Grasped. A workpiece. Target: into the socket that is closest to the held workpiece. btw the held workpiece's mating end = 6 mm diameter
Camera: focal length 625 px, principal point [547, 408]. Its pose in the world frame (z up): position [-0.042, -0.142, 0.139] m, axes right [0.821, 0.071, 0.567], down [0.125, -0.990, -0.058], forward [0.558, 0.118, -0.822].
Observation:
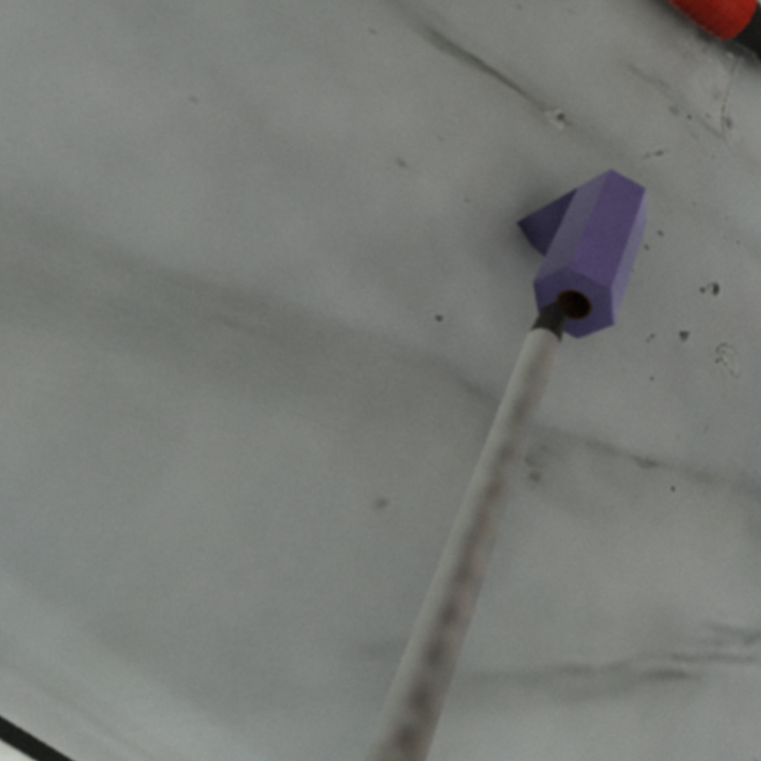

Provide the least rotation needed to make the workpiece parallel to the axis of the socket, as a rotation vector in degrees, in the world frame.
[6, -3, 1]

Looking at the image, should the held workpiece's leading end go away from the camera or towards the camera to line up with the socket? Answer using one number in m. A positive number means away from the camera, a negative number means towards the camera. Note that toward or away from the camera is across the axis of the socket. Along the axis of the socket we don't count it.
0.0028

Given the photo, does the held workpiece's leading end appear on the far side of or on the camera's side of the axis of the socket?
camera's side

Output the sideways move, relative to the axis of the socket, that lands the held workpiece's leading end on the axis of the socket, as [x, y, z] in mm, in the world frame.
[3.3, -2.3, -0.9]

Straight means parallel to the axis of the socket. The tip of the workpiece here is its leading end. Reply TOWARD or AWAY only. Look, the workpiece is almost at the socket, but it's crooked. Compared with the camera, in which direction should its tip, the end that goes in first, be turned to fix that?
TOWARD

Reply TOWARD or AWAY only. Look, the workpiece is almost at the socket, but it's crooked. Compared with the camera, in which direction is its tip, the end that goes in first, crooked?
AWAY

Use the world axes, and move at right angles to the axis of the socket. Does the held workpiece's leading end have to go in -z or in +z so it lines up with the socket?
-z

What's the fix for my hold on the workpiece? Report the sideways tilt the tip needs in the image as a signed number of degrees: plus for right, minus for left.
2°

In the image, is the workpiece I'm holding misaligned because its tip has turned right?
No

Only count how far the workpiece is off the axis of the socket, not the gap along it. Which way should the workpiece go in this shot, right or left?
It should go right.

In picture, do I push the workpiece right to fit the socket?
Yes
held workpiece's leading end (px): [556, 303]
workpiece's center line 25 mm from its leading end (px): [525, 391]
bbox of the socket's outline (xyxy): [557, 291, 589, 317]
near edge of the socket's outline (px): [578, 292]
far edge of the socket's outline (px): [568, 316]
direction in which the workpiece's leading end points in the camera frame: [0.21, -0.68, 0.70]
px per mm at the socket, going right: 5.1
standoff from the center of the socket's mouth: 0.0045 m
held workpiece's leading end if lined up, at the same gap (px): [567, 319]
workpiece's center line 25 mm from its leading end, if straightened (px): [516, 399]
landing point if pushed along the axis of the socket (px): [563, 288]
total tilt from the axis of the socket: 6°
